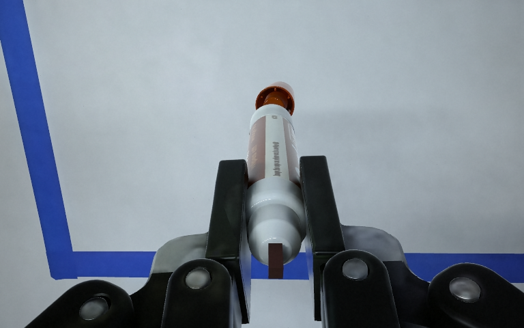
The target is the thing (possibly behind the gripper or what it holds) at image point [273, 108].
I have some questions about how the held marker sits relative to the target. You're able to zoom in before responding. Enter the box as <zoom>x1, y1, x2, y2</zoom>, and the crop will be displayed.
<zoom>230, 60, 330, 160</zoom>
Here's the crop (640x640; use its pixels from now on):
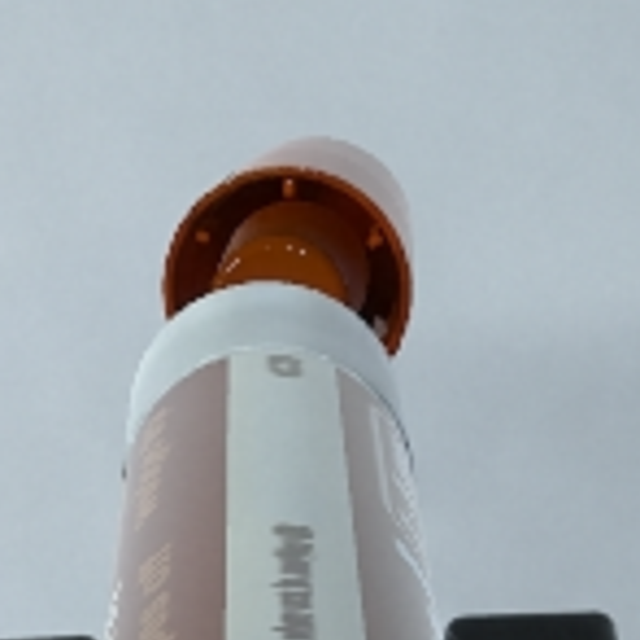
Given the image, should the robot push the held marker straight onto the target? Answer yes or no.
No. Swing the held marker's tail end 7° left, pivoting on its leading end. Move the held marker 1.7 mm left and 2.3 mm up in the image. Then guide it straight on.
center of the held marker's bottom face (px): (265, 414)
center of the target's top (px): (277, 307)
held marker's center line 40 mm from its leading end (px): (271, 617)
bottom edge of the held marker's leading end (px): (264, 545)
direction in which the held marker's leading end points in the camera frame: [0.01, -0.34, 0.94]
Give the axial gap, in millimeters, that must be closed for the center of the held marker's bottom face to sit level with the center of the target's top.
Can't tell exactly from nearly end-on: about 15 to 39 mm. A side view would settle it.
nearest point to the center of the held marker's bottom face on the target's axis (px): (239, 379)
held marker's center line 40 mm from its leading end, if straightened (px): (176, 600)
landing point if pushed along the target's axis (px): (301, 339)
